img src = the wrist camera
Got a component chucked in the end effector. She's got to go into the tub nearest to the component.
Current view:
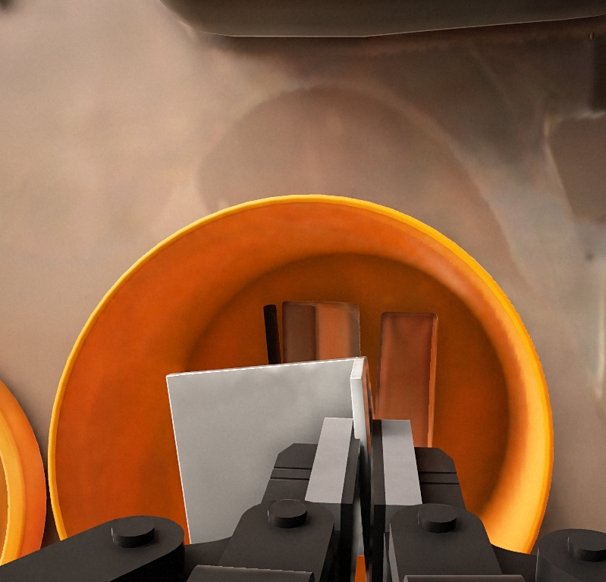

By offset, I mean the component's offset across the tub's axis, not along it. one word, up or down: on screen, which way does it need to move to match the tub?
up

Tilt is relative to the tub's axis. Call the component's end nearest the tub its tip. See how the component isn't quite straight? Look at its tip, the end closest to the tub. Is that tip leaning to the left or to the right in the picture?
Left

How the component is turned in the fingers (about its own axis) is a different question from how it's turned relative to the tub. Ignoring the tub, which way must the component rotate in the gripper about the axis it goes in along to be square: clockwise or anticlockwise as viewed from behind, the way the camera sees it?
clockwise

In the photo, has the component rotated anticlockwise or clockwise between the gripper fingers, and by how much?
It has rotated 8.5° anticlockwise between the fingers.

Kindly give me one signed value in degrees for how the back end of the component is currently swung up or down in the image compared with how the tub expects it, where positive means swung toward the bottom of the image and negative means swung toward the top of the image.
+3.8°

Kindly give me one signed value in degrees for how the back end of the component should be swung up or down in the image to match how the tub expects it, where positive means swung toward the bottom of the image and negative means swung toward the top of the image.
-3.8°

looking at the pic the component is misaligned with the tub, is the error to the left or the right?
to the left

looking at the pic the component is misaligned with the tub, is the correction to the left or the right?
to the right

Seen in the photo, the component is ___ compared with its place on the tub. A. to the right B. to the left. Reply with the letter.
B
